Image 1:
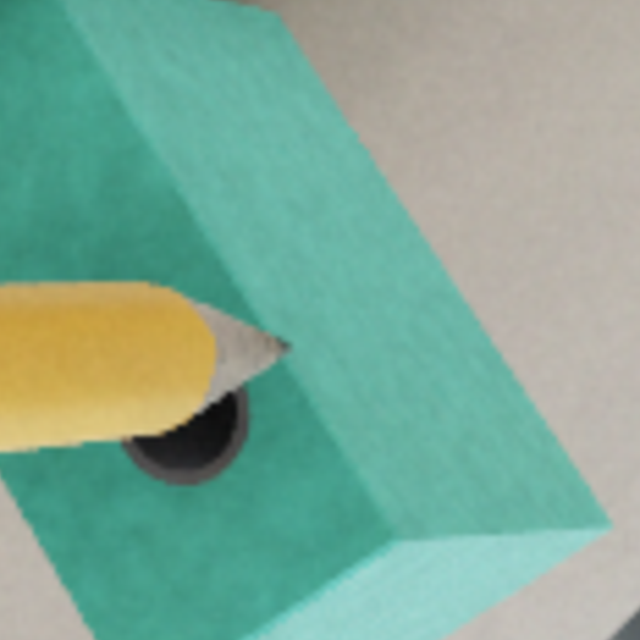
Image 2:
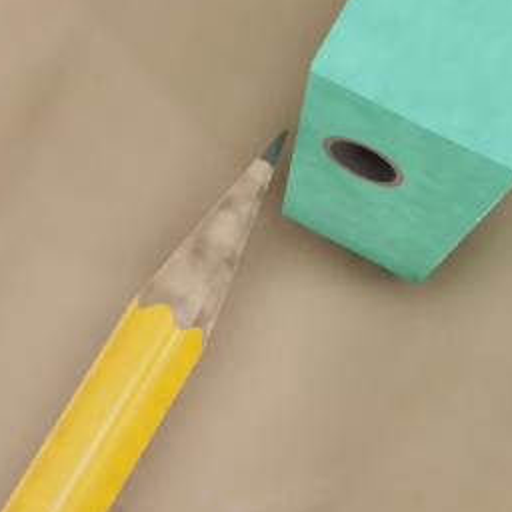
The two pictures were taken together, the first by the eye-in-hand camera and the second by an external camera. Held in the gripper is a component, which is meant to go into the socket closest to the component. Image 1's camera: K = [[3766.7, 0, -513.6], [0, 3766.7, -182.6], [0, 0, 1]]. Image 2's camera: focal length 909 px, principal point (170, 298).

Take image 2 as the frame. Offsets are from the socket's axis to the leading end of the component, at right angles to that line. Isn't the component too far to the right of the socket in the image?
No
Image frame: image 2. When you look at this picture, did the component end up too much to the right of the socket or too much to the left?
left
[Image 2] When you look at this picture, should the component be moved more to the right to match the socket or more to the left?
right
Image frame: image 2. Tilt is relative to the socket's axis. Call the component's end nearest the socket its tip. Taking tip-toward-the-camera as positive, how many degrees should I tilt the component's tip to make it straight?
3 degrees
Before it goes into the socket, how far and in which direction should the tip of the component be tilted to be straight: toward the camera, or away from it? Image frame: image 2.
3° toward the camera
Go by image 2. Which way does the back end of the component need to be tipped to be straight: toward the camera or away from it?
The back end needs to be tipped away from the camera.
